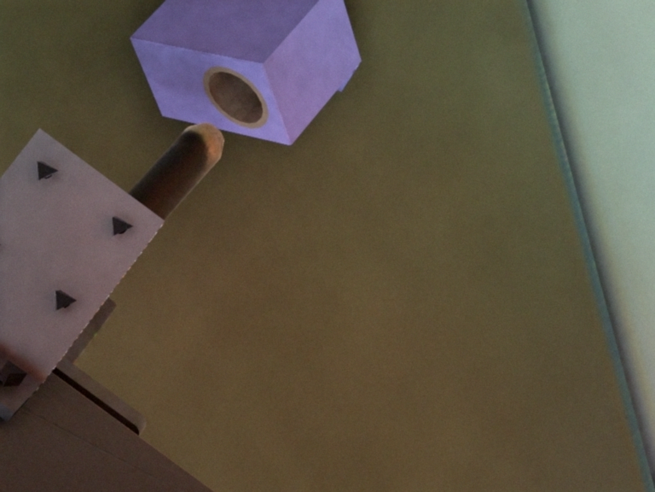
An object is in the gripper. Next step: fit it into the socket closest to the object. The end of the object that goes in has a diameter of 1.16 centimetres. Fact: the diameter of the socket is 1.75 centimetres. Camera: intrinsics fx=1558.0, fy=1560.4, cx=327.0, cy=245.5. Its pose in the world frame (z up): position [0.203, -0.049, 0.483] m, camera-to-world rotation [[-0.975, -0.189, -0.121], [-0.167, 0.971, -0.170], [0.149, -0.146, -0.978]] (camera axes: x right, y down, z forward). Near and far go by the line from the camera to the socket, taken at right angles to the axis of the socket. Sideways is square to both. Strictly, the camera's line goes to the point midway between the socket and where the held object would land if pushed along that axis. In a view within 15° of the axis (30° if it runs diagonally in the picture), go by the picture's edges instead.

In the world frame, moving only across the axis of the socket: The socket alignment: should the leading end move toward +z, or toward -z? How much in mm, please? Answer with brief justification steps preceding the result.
Move to the right ≈ -1.6 mm, along [-0.86, 0.50, -0.09]
Move away from the viewer ≈ 5.3 mm, along [0.24, 0.25, -0.94]
z: -1.6 × -0.09 + 5.3 × -0.94 = -4.8 mm
Final answer: 4.8 mm -z
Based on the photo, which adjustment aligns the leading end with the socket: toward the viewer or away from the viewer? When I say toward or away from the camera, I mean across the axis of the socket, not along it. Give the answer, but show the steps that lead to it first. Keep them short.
Leading end at [211, 133], socket at [235, 97]
Gap along the axis ≈ 16.7 mm
Pushed straight in, it lands at [247, 93]
Its miss has a component of 11.0 px toward the viewer
Scale that way ≈ 2.09 px/mm
Offset = 11.0 / 2.09 = 5.3 mm
Final answer: away
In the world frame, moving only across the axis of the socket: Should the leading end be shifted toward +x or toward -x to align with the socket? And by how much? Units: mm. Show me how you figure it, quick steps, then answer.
Move to the right ≈ -1.6 mm, along [-0.86, 0.50, -0.09]
Move away from the viewer ≈ 5.3 mm, along [0.24, 0.25, -0.94]
x: -1.6 × -0.86 + 5.3 × 0.24 = 2.6 mm
Final answer: 2.6 mm +x
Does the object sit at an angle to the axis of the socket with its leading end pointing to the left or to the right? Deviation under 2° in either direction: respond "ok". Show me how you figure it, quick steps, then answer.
Leading end at [211, 133]
20 mm back along its center line: [166, 183]
If it were straight, that would be at [167, 184]
The difference has a component of 1.0 px to the left
At about 4.0 px/mm, that's 1.0 / 4.0 = 0.2 mm
Its back end leans asin(0.2 / 20) = 1° that way, so its leading end points to the right
Final answer: ok
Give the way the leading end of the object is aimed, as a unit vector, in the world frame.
[-0.45, -0.82, -0.34]
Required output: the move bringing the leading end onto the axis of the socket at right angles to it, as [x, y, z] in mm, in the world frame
[2.7, 0.5, -4.8]
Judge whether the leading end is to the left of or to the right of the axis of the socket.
right
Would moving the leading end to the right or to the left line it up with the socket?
left
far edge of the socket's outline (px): [223, 111]
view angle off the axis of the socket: 57°
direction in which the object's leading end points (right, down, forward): [0.53, -0.66, 0.53]
